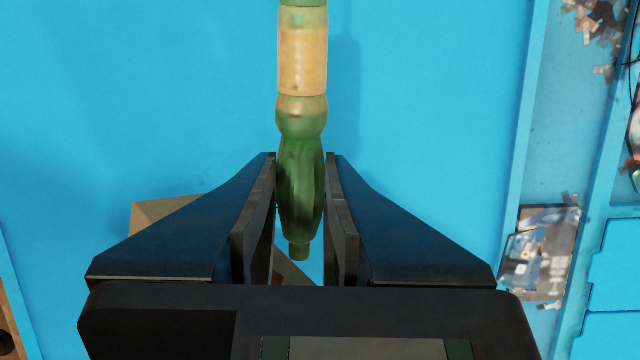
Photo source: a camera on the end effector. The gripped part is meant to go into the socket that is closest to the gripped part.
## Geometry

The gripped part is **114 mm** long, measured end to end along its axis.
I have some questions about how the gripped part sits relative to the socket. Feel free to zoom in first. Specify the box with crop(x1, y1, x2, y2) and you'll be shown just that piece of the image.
crop(190, 0, 530, 340)
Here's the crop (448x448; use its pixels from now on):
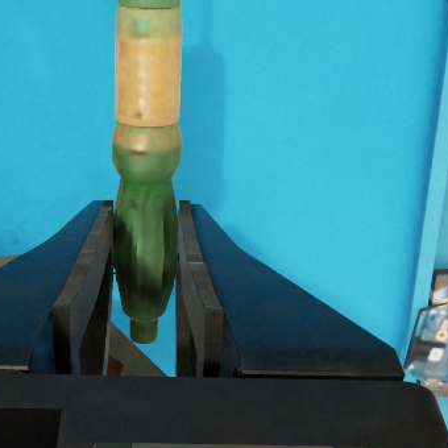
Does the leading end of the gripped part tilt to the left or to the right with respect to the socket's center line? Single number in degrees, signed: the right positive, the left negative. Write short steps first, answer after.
Leading end at (143, 337)
50 mm back along its center line: (147, 137)
If it were straight, that would be at (198, 145)
The difference has a component of 51.4 px to the left
At about 4.66 px/mm, that's 51.4 / 4.66 = 11.0 mm
Its rear end leans asin(11.0 / 50) = 13° that way, so its leading end points to the right
So: 13
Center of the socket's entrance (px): (92, 369)
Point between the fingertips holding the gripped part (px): (146, 221)
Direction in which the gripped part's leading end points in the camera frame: [-0.03, 0.92, 0.40]
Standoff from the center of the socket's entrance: 11.9 mm
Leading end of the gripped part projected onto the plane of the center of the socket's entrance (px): (132, 376)
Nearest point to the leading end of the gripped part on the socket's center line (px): (102, 329)
